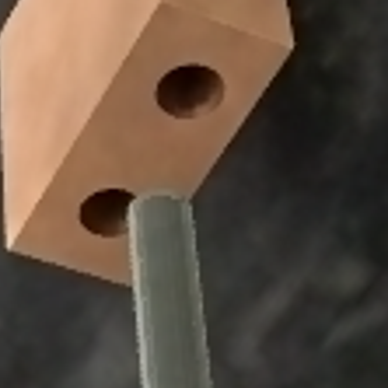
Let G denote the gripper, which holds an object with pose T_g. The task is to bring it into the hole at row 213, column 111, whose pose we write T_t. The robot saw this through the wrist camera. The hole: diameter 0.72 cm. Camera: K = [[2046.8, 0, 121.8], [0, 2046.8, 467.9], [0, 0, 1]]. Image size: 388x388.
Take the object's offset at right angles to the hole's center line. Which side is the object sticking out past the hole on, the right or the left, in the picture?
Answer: right
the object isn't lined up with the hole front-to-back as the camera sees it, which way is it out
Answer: forward, toward the camera
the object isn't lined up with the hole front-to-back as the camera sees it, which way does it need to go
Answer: back, away from the camera
